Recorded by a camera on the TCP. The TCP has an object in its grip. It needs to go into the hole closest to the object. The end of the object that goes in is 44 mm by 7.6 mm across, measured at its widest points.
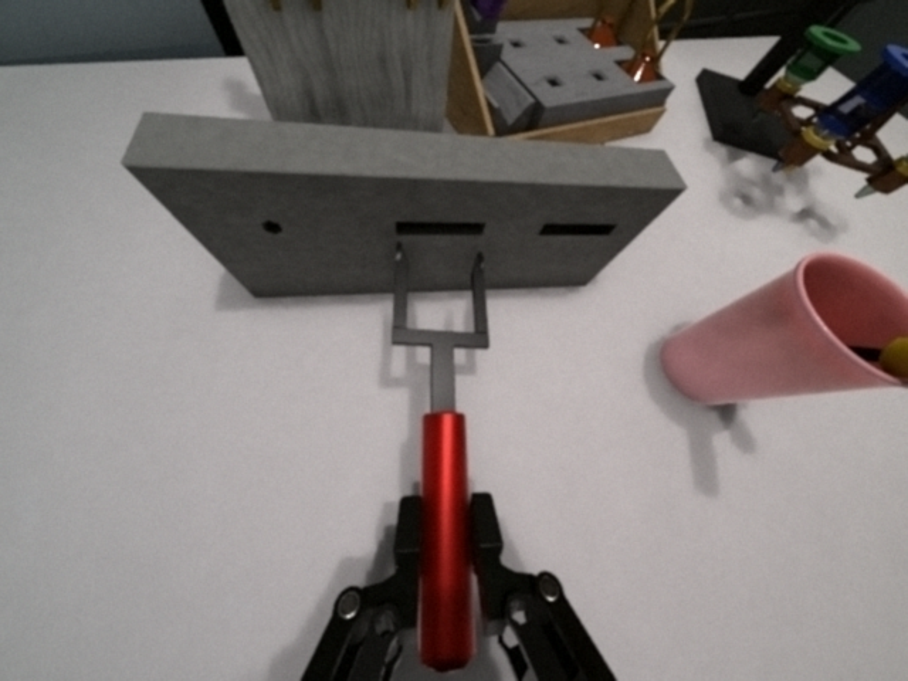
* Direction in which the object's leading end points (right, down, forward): [-0.03, -0.94, 0.35]
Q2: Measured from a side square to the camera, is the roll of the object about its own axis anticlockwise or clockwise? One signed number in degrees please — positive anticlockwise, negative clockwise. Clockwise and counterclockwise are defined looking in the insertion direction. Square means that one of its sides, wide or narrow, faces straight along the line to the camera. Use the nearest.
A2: -11
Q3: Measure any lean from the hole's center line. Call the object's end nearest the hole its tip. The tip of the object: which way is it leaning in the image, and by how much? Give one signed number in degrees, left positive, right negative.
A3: -6°
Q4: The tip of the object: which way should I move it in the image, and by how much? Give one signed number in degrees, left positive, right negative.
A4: 6°
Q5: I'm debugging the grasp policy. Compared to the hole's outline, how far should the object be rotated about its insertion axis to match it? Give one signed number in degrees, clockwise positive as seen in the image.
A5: -5°
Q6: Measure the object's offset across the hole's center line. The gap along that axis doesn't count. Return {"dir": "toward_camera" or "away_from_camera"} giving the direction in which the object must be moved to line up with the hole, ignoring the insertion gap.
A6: {"dir": "toward_camera"}
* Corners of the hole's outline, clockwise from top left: [395, 221], [486, 222], [482, 235], [396, 235]
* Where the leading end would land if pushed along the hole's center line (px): [438, 237]
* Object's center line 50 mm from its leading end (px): [441, 340]
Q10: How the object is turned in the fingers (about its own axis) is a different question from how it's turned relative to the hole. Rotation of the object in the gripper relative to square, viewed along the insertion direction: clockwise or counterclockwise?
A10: Clockwise
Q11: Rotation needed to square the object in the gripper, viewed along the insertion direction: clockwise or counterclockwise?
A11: Counterclockwise
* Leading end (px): [440, 248]
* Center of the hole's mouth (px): [441, 228]
